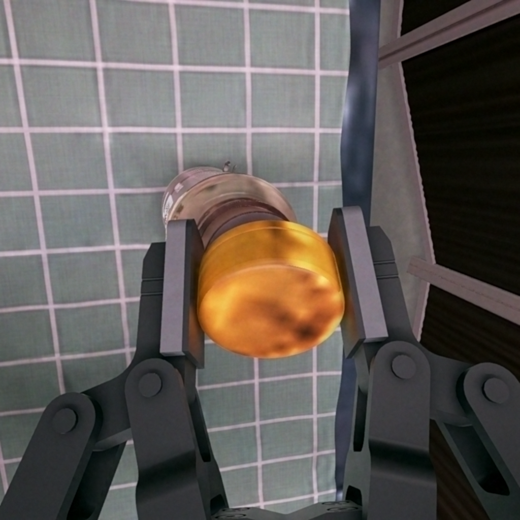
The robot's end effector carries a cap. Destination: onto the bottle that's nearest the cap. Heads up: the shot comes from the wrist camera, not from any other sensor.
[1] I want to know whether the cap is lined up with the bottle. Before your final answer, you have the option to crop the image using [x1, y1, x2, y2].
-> [180, 150, 400, 370]
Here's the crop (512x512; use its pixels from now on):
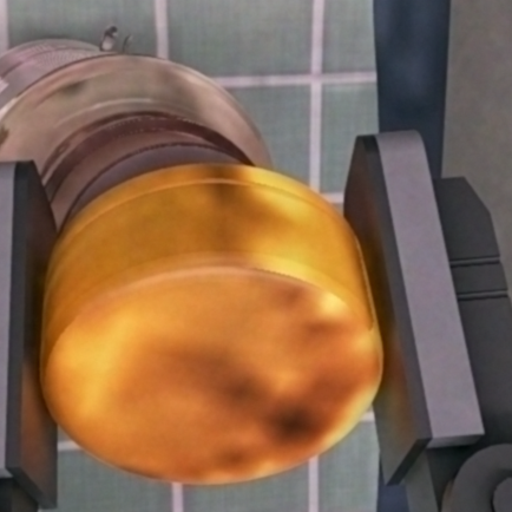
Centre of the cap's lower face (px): [205, 288]
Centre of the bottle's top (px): [178, 267]
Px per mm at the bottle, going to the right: 7.1
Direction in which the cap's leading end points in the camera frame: [-0.04, -0.67, 0.74]
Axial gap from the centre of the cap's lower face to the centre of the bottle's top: 12.7 mm
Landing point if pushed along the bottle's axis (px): [183, 264]

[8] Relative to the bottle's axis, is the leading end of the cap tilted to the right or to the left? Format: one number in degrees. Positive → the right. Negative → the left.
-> 9

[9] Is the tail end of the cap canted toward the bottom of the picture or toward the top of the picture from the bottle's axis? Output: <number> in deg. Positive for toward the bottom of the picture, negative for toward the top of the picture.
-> 29

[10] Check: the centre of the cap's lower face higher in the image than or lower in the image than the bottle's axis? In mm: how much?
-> 0.3 mm higher

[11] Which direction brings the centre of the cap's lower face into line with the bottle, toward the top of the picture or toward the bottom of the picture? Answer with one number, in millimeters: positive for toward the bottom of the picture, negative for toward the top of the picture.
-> 0.3
